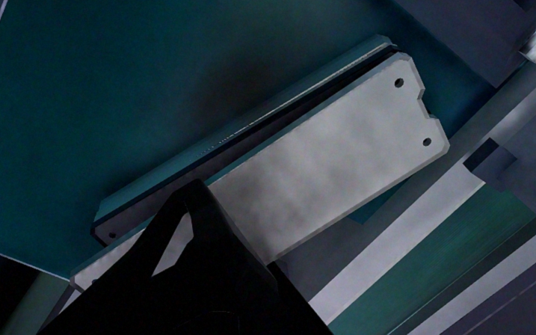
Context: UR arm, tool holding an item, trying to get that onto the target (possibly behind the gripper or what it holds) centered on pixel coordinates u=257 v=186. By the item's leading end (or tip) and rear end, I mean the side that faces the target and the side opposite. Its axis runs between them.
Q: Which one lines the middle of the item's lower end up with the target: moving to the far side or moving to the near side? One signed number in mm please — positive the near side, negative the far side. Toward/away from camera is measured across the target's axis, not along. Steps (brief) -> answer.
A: Leading end at (259,208), target at (257,186)
Gap along the axis ≈ 17.9 mm
Pushed straight on, it lands at (256,185)
Its miss has a component of 1.3 px to the near side
Scale that way ≈ 1.76 px/mm
Offset = 1.3 / 1.76 = 0.7 mm
So: -0.7

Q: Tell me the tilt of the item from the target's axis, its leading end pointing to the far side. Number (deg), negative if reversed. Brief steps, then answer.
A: Leading end at (259,208)
10 mm back along its center line: (263,222)
If it were straight, that would be at (260,223)
The difference has a component of 0.8 px to the near side
At about 1.89 px/mm, that's 0.8 / 1.89 = 0.4 mm
Its rear end leans asin(0.4 / 10) = 2° that way, so its leading end points to the far side
So: +2

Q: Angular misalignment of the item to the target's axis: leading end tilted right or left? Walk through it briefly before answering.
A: Leading end at (259,208)
10 mm back along its center line: (263,222)
If it were straight, that would be at (260,223)
The difference has a component of 3.4 px right
At about 2.42 px/mm, that's 3.4 / 2.42 = 1.4 mm
Its rear end leans asin(1.4 / 10) = 8° that way, so its leading end points left
So: Left

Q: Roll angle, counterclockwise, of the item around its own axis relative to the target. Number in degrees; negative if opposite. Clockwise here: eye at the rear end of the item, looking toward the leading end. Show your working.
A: Across its leading end, its midline runs from (108,306) to (426,100)
Matched to the target, that would run from (108,306) to (426,99)
So it's rolled about 0°
So: 0
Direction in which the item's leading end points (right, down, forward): [-0.18, -0.45, 0.87]
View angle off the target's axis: 35 degrees
